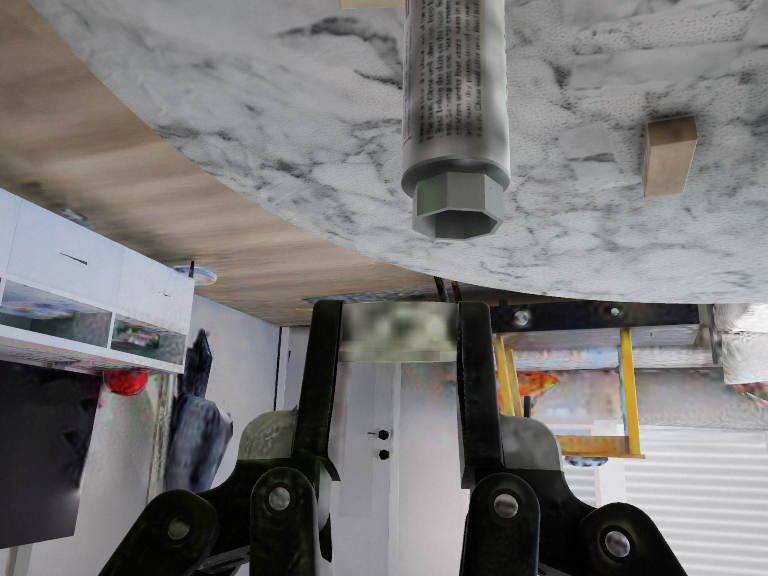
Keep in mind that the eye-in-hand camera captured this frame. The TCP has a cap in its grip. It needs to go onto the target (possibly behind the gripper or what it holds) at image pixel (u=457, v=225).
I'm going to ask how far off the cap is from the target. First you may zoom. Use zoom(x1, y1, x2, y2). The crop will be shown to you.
zoom(230, 100, 560, 430)
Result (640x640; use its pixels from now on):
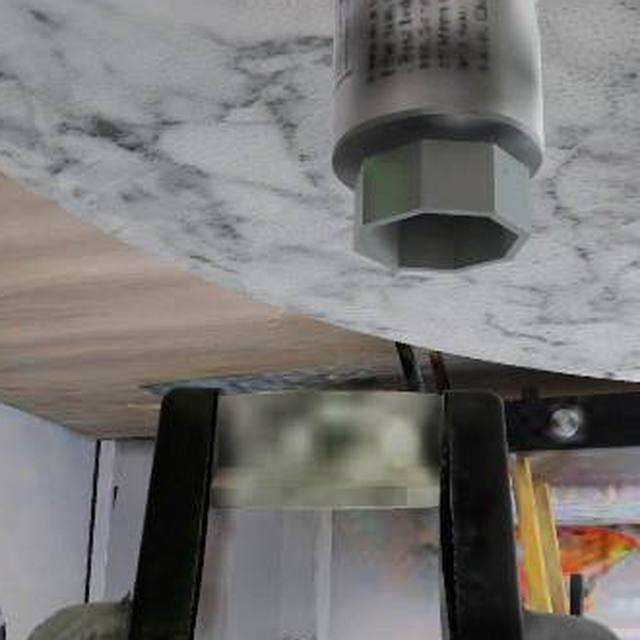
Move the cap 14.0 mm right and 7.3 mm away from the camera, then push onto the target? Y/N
No. Tilt the cap's rear end 10 deg toward the camera, pivoting on its leading end. Then make that move, and guide it straight on.
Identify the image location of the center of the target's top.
(440, 243)
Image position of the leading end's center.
(329, 397)
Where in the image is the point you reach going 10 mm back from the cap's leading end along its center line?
(329, 479)
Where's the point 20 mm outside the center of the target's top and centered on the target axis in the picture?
(441, 389)
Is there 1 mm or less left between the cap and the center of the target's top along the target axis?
No
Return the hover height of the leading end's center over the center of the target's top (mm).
23.0
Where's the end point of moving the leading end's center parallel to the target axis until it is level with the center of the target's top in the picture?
(332, 222)
